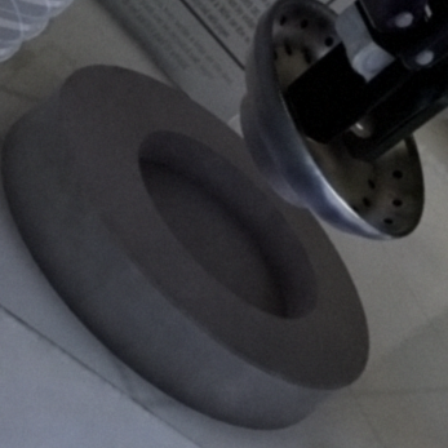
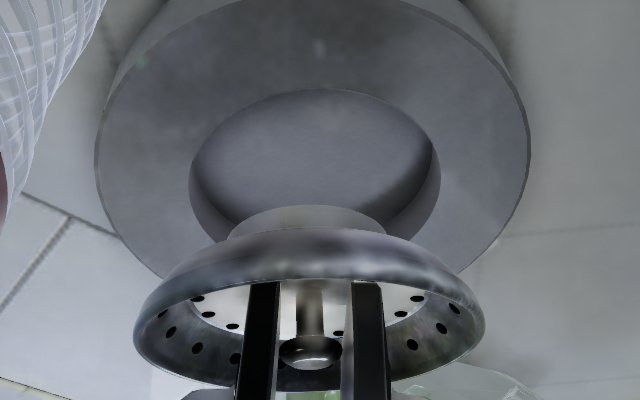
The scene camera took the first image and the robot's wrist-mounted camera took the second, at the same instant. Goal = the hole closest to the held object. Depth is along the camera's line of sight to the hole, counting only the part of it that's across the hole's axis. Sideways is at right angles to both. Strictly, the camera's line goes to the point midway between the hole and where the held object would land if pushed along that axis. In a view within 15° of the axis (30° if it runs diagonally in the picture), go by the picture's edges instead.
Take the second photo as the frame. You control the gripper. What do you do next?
Tilt the held object's tail end 16° to the near side, pivoting on its leading end. Move the held object 3 mm right and 8 mm to the far side. Then slide it straight in.
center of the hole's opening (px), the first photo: (234, 224)
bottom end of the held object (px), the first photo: (282, 148)
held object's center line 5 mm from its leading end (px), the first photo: (296, 142)
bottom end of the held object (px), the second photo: (307, 244)
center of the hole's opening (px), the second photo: (315, 193)
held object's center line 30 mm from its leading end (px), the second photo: (311, 362)
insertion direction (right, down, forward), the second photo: [-0.05, -0.68, 0.73]
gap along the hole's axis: 28 mm
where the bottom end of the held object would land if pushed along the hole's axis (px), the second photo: (303, 172)
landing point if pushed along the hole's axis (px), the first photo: (217, 201)

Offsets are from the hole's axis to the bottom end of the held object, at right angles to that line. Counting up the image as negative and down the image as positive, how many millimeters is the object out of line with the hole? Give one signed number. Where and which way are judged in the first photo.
-9 mm

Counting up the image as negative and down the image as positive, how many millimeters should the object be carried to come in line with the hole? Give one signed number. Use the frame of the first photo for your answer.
+9 mm
